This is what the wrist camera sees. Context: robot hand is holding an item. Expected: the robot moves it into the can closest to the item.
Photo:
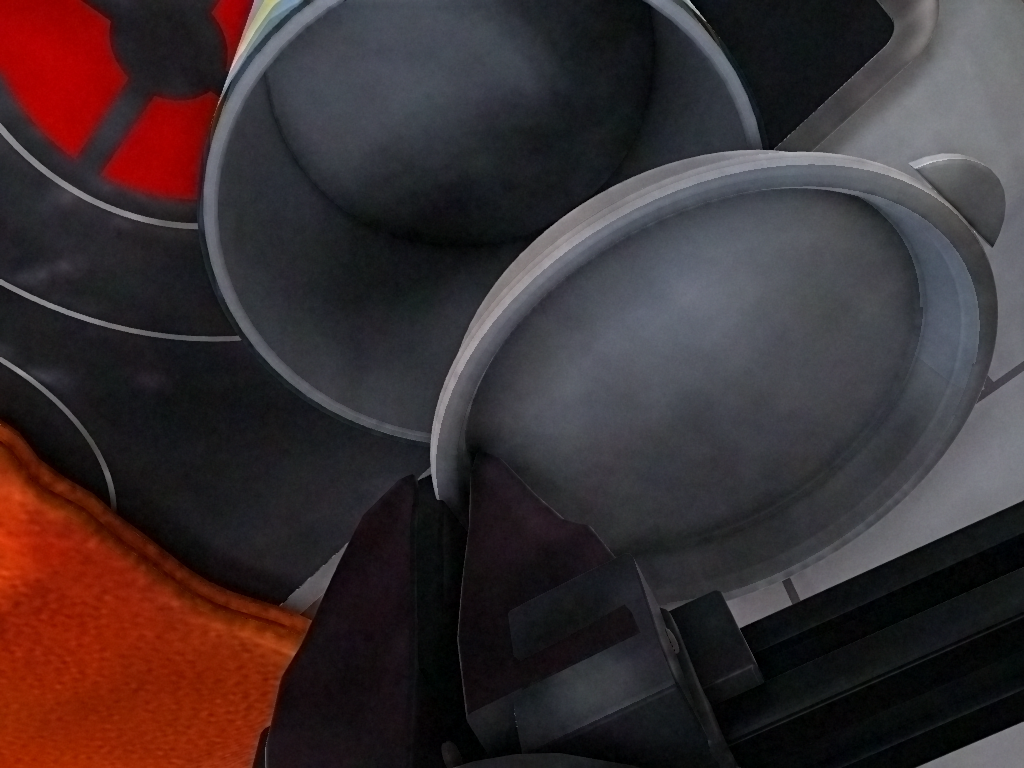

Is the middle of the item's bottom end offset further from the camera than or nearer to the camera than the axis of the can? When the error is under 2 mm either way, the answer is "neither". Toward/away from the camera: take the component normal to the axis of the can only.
Further

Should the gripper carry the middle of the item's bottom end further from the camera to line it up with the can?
No

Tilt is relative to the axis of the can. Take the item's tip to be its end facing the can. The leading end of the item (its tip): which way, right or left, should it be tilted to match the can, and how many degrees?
Right, 6°

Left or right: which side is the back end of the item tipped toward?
Right

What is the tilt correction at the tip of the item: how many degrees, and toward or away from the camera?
3° away from the camera

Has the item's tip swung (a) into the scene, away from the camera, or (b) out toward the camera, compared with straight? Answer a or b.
b
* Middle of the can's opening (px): [492, 241]
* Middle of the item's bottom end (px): [690, 377]
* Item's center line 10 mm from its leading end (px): [723, 433]
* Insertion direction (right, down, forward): [-0.10, -0.63, 0.77]
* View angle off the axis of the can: 31°
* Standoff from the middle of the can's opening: 7.0 mm
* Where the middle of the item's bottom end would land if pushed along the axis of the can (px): [676, 343]
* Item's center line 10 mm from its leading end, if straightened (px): [713, 434]
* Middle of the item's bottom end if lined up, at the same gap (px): [498, 274]
